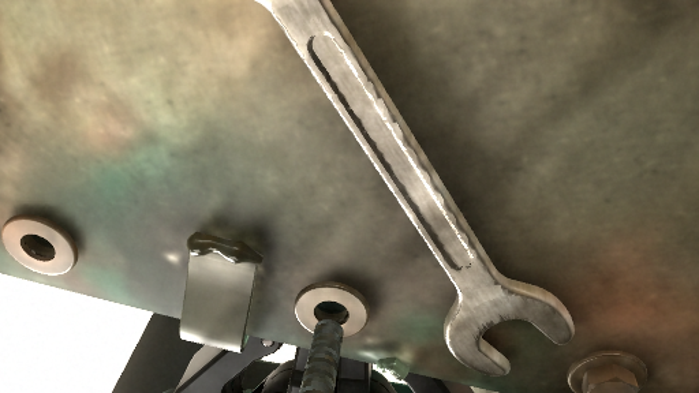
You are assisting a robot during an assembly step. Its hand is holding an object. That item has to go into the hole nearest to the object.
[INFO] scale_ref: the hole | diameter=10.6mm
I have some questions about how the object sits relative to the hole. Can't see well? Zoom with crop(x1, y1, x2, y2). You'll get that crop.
crop(280, 253, 420, 393)
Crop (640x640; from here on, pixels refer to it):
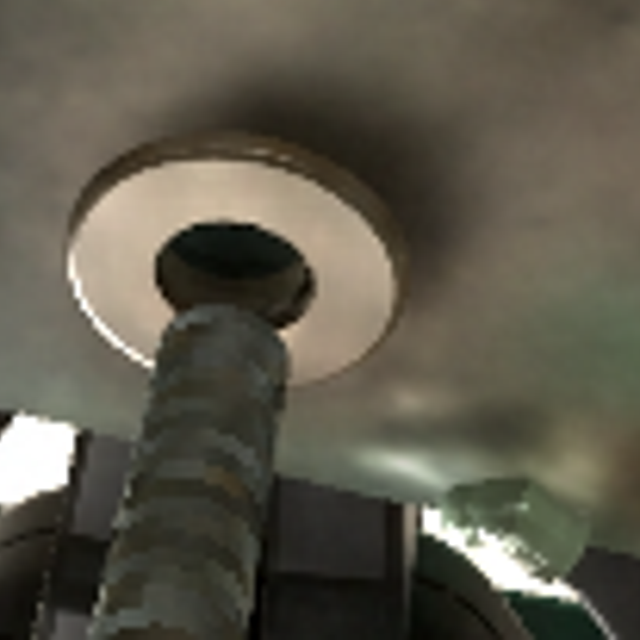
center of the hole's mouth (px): (234, 278)
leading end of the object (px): (224, 353)
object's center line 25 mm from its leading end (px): (172, 614)
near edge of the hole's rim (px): (245, 221)
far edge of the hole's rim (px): (223, 334)
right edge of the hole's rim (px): (315, 294)
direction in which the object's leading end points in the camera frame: [0.09, -0.42, 0.90]
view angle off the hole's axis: 46°
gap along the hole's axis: 4.7 mm
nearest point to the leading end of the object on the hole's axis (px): (224, 329)
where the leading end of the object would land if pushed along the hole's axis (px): (234, 301)
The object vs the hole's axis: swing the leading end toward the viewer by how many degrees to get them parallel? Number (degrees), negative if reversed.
10
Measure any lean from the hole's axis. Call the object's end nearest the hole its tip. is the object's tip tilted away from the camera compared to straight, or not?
yes
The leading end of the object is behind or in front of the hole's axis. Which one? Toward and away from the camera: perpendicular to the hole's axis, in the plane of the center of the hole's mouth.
behind
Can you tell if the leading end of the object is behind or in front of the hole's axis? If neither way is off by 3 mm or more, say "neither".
neither
